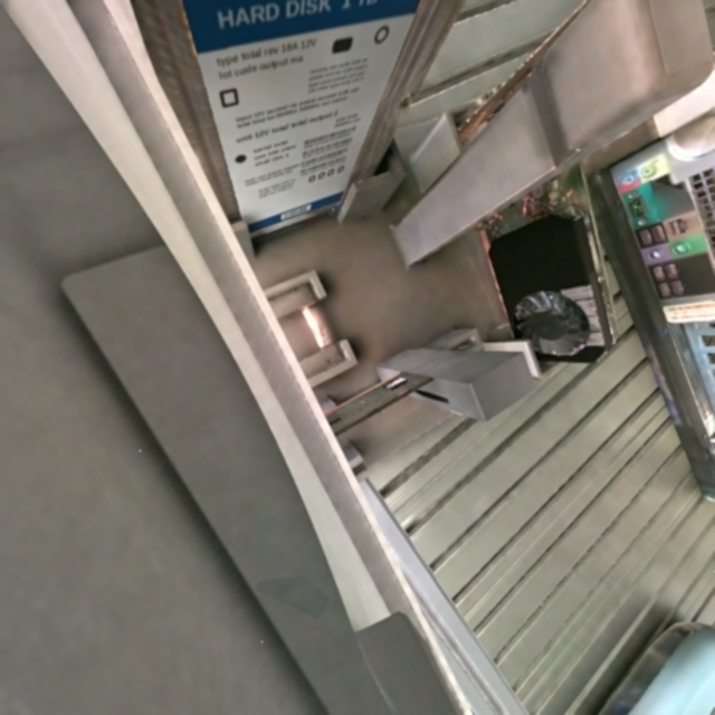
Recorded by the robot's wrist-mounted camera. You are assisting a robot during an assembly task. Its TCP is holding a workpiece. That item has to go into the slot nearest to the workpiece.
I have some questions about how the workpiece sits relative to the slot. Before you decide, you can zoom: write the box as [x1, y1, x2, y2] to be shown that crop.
[280, 280, 460, 460]
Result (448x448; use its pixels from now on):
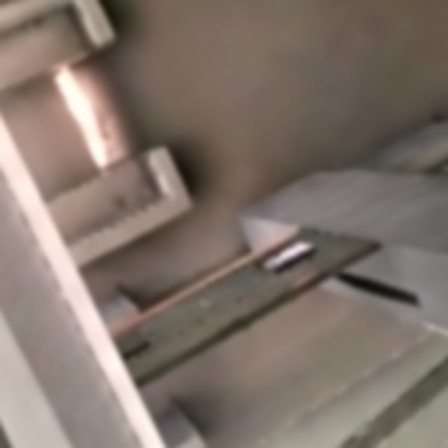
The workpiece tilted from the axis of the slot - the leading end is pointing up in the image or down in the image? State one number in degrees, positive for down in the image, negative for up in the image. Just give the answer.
0
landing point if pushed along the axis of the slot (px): (344, 232)
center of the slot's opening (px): (371, 286)
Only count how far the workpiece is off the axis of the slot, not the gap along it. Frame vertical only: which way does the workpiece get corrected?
Toward the bottom
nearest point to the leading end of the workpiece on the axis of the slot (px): (365, 290)
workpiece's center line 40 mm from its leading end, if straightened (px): (161, 335)
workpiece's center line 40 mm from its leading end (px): (161, 334)
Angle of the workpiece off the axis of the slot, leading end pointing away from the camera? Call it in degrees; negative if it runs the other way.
0
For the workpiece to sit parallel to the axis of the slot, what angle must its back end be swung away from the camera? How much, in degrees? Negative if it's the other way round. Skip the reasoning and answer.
0
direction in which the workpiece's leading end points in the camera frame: [0.87, -0.44, 0.24]
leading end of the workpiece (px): (338, 235)
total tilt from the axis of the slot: 0 degrees
